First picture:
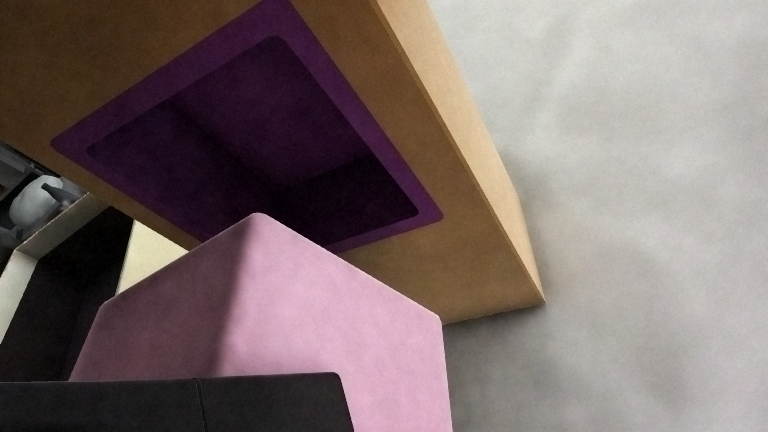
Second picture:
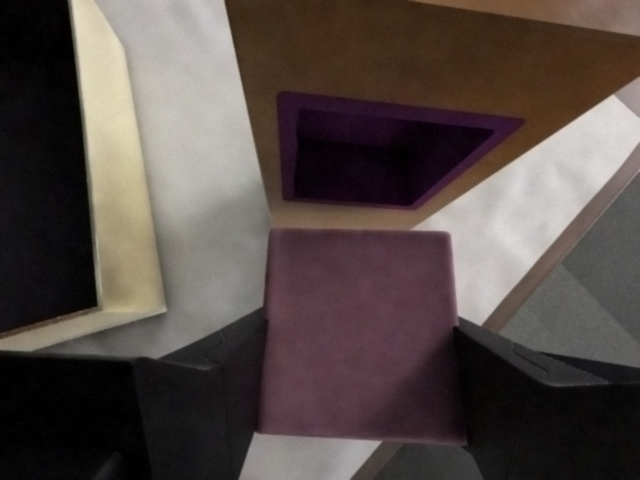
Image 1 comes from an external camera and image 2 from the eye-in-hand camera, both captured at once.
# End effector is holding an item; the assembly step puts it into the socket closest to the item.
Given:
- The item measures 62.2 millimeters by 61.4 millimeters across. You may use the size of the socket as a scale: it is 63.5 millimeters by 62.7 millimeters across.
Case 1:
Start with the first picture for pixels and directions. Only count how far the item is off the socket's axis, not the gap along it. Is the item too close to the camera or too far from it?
Too far

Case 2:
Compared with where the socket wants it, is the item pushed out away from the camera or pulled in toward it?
Pushed out

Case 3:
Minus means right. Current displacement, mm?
-9.8 mm

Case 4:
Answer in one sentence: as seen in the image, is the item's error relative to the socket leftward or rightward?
Its error is rightward.

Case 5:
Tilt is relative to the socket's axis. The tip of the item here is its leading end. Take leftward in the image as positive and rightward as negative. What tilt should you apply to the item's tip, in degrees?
-2°

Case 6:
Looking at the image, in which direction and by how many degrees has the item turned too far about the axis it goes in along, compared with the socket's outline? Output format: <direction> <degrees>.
counterclockwise 9

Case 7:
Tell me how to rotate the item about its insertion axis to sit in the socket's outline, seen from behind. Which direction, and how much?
Clockwise, 9 degrees

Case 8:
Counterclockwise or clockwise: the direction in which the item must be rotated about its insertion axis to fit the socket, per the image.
clockwise
